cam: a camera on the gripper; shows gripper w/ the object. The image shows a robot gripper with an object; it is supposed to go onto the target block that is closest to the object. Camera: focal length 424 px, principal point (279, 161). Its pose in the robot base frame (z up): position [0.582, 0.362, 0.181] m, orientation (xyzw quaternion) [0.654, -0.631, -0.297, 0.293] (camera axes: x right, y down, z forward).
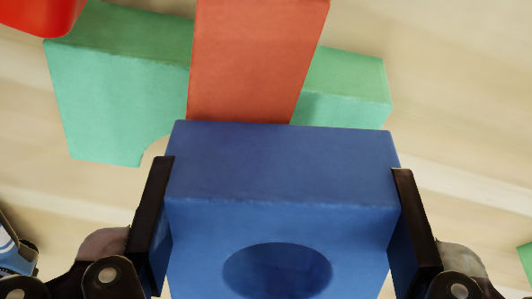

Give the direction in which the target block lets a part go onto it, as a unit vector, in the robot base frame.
[0.00, 0.00, -1.00]
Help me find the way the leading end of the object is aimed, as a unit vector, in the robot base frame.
[-0.12, 0.02, -0.99]
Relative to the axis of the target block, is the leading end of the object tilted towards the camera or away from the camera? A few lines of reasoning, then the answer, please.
If it were straight, the object would be seen about 54° from end-on
It's seen about 47° from end-on
Its rear end leans 54 - 47 = 7° towards the camera, so its leading end points away from the camera
=> Away
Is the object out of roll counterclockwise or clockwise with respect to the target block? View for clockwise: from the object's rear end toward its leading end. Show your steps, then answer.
Across its leading end, its midline runs from (183, 192) to (369, 200)
Matched to the target block, that would run from (183, 182) to (366, 208)
So it's rolled about 8° counterclockwise
=> Counterclockwise
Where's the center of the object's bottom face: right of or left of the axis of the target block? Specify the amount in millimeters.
21.3 mm right
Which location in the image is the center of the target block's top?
(226, 182)
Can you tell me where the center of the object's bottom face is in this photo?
(277, 196)
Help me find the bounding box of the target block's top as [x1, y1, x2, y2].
[177, 47, 308, 259]
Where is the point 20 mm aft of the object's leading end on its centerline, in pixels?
(277, 235)
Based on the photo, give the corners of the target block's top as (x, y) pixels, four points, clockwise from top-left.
(187, 47), (308, 69), (247, 259), (177, 251)
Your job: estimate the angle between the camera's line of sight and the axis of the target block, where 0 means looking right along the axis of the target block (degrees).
53
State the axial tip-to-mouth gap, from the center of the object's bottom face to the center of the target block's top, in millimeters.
6.1
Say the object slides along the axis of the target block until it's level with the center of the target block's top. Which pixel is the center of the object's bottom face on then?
(277, 184)
